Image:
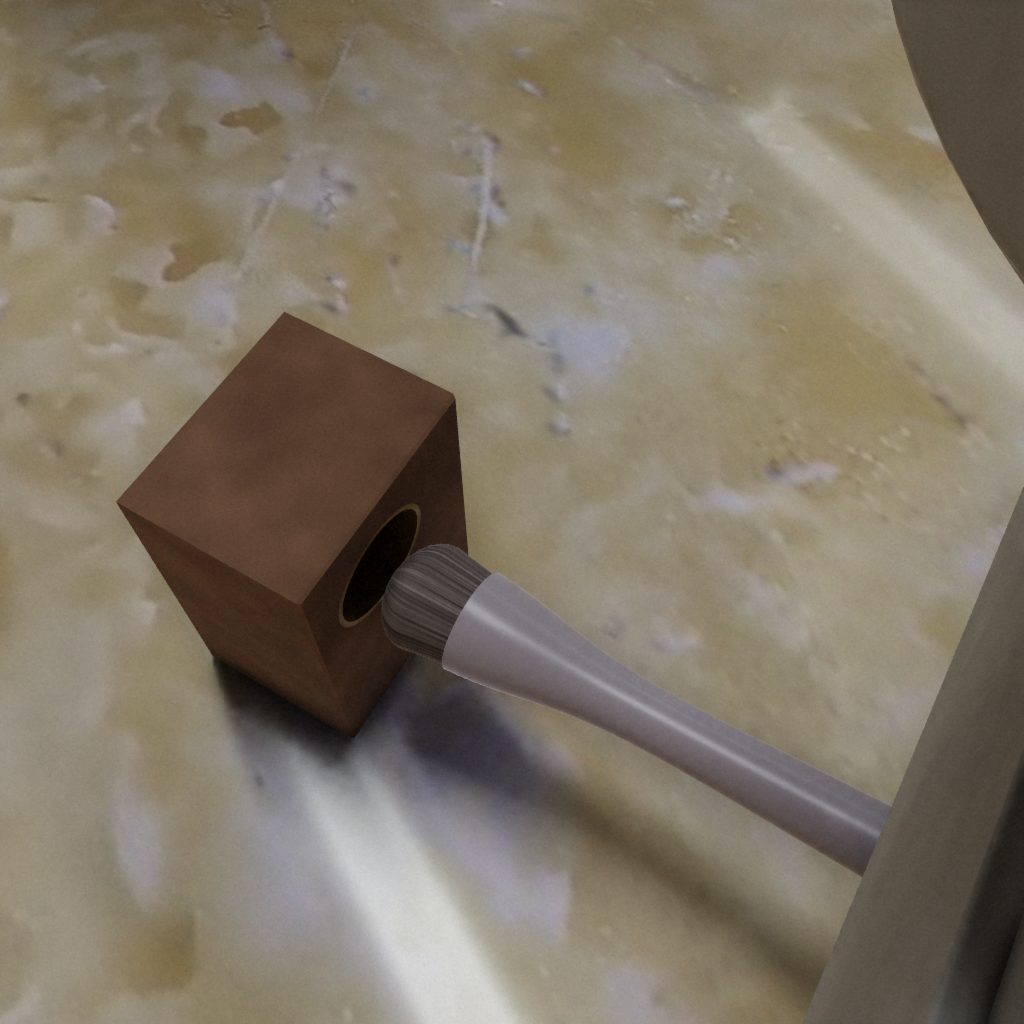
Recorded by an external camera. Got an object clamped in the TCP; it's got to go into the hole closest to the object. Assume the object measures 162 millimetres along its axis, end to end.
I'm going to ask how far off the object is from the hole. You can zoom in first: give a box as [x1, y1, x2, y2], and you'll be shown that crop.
[140, 350, 760, 970]
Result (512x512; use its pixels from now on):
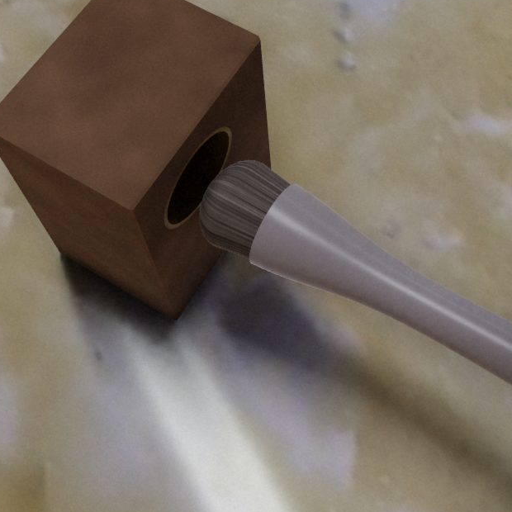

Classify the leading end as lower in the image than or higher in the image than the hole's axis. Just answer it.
lower

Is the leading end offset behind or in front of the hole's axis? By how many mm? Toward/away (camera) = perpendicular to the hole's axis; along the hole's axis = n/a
behind, 1.6 mm

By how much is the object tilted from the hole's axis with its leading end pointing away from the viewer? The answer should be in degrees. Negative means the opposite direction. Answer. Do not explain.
1

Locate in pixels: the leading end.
(210, 188)

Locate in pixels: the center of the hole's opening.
(199, 177)

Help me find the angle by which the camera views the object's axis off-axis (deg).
71 degrees

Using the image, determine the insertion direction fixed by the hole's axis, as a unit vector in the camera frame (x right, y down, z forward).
[-0.86, -0.44, 0.26]

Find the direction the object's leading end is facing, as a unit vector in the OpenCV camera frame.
[-0.86, -0.44, 0.27]

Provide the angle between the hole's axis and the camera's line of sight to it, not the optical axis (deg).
71 degrees

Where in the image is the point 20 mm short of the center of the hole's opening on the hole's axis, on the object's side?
(297, 230)

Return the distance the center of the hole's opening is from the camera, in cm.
16.0 cm

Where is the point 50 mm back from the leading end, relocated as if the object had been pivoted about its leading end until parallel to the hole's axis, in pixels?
(468, 328)

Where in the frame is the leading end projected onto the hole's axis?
(209, 183)

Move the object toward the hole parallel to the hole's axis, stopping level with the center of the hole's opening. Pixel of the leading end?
(199, 182)
